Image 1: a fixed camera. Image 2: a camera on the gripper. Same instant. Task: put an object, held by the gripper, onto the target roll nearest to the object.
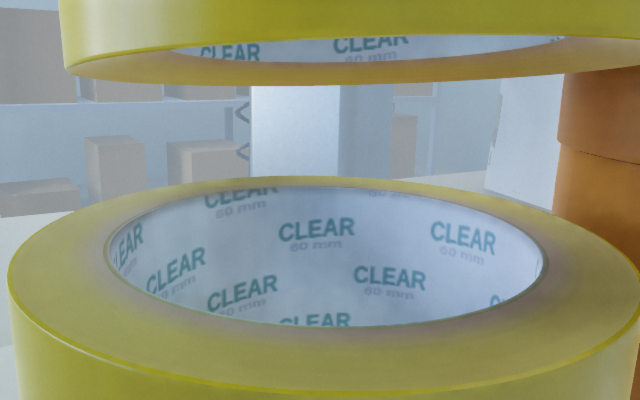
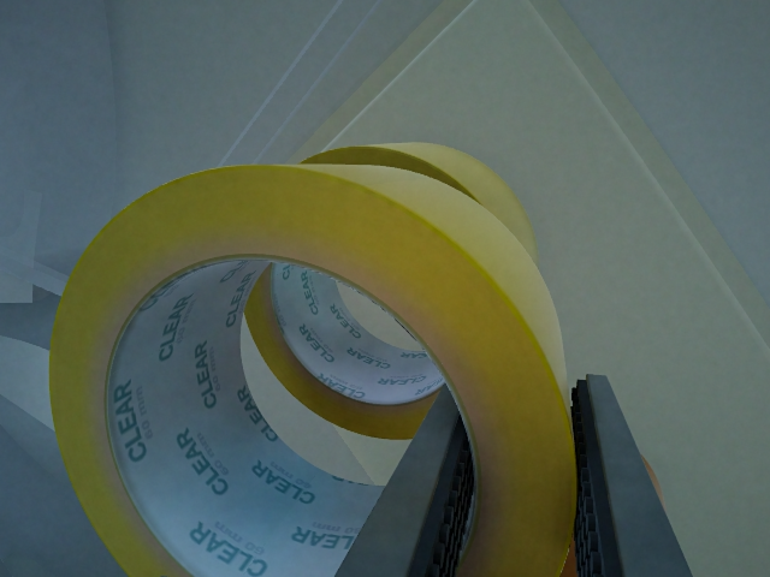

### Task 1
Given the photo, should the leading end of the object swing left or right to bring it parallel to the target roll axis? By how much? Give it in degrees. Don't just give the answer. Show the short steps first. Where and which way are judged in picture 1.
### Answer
Leading end at [364, 72]
10 mm back along its center line: [364, 25]
If it were straight, that would be at [366, 24]
The difference has a component of 2.4 px left
At about 4.69 px/mm, that's 2.4 / 4.69 = 0.5 mm
Its back end leans asin(0.5 / 10) = 3° that way, so its leading end points right
Final answer: left, 3°
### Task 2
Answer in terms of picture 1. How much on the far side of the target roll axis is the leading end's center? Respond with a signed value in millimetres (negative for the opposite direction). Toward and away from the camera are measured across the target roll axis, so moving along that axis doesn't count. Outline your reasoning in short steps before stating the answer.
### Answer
Picture 1: leading end at [364, 72], target roll at [325, 232]
Picture 2: leading end at [366, 356], target roll at [365, 304]
Let g be the gap along the axis, d the offset away from picture 1's camera, and s the offset to the right in picture 1
s ≈ 7.0 mm
In picture 1 it looks 34.8 mm out along the axis: 0.95 g + 0.3 d - 0.01 s = 34.8
In picture 2 it looks 9.8 mm out along the axis: 0.51 g - 0.71 d + 0.48 s = 9.8
Solving: g = 32.3 mm, d = 14.1 mm
Final answer: 14.1
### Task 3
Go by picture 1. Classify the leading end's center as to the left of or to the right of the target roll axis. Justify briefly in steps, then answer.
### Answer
Leading end at [364, 72], target roll at [325, 232]
Gap along the axis ≈ 32.2 mm
Pushed straight on, it lands at [358, 215]
Its miss has a component of 31.9 px right
Scale that way ≈ 4.56 px/mm
Offset = 31.9 / 4.56 = 7.0 mm
Final answer: right
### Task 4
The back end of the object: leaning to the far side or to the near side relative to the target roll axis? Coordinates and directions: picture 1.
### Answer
far side
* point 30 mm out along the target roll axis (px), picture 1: [329, 85]
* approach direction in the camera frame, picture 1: [-0.02, 0.97, 0.25]
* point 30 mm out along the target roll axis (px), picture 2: [328, 332]
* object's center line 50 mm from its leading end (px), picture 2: [295, 434]
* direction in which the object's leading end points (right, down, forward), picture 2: [0.29, -0.23, 0.93]
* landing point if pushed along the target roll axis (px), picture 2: [400, 322]
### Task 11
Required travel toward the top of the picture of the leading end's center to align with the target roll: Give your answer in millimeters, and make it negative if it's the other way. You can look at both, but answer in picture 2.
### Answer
5.4
